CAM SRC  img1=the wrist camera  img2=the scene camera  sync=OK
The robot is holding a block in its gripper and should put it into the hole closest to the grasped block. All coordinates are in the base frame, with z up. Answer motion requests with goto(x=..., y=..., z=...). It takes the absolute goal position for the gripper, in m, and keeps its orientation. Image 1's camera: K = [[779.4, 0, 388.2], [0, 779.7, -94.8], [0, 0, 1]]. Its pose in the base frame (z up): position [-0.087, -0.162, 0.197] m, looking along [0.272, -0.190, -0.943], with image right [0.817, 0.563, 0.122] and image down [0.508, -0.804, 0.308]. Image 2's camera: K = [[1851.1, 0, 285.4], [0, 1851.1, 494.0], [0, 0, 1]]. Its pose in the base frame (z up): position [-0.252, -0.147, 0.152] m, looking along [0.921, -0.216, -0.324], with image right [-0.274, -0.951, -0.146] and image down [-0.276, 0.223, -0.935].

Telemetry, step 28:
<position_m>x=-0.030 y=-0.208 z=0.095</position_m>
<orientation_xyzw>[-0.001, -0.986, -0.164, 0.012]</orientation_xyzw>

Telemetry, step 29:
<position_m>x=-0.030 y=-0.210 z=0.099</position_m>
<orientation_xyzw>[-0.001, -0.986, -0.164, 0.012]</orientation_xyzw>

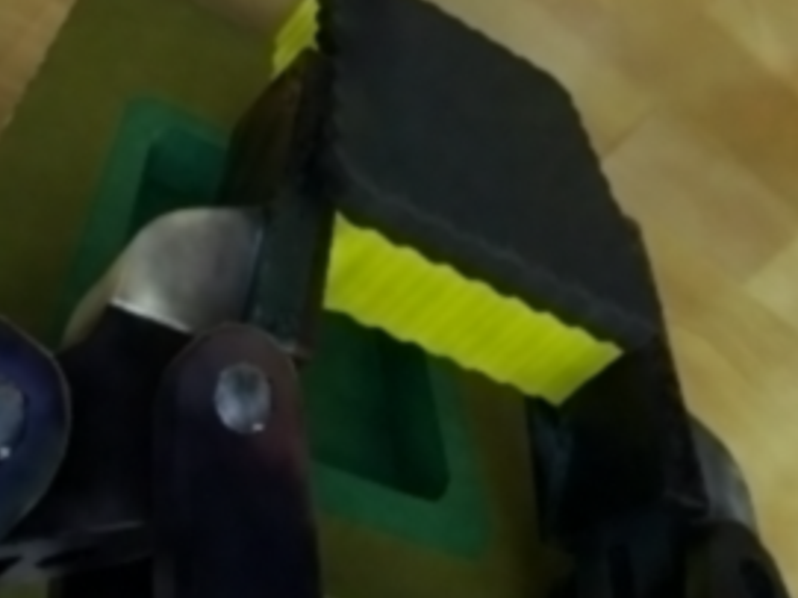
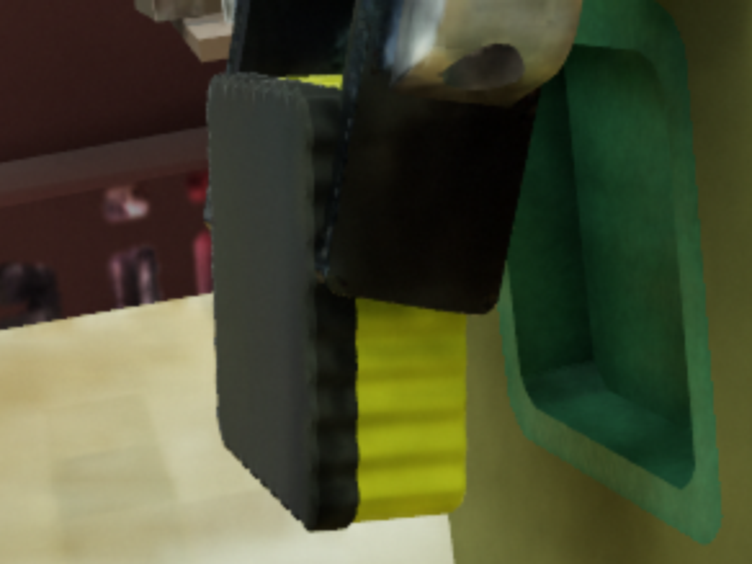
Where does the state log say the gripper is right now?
x=-0.030 y=-0.210 z=0.099
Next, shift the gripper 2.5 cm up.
goto(x=-0.030, y=-0.210, z=0.124)
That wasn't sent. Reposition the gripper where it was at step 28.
goto(x=-0.030, y=-0.208, z=0.095)
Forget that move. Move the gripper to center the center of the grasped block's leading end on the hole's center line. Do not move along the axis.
goto(x=-0.037, y=-0.210, z=0.100)
